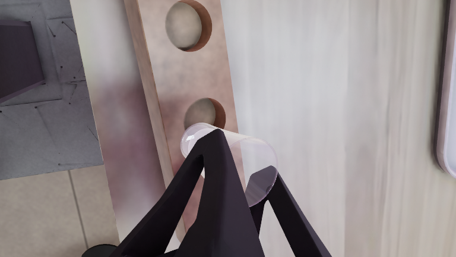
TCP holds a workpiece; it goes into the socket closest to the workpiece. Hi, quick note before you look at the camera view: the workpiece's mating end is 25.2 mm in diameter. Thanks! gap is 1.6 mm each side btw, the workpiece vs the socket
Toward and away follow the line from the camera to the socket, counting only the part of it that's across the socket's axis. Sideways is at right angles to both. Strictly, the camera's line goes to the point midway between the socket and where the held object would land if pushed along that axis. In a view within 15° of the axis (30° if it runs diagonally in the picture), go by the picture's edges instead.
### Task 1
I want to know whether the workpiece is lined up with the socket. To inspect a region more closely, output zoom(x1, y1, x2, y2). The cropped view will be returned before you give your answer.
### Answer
zoom(100, 30, 260, 190)
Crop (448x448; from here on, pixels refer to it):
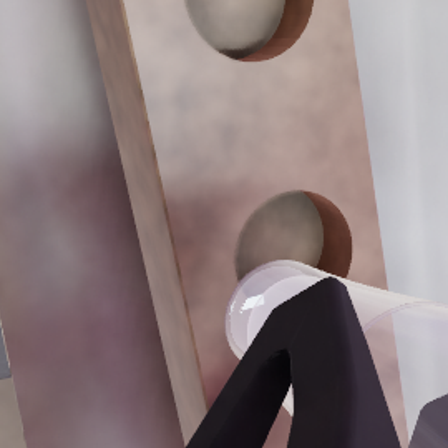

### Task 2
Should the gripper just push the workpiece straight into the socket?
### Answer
Not yet. Shift the workpiece 13.1 mm toward the top of the picture and 2.8 mm away from the viewer. Then slide it straight in.
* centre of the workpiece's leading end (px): [276, 314]
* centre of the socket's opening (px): [295, 254]
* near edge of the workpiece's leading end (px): [230, 290]
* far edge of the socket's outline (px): [343, 282]
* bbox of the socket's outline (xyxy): [234, 190, 352, 317]
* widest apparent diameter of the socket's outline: 129 px
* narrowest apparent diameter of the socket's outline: 114 px
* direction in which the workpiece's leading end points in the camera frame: [-0.48, -0.23, 0.85]
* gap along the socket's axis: 10.8 mm
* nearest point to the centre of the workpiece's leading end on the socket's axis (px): [316, 265]
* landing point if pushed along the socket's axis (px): [256, 302]
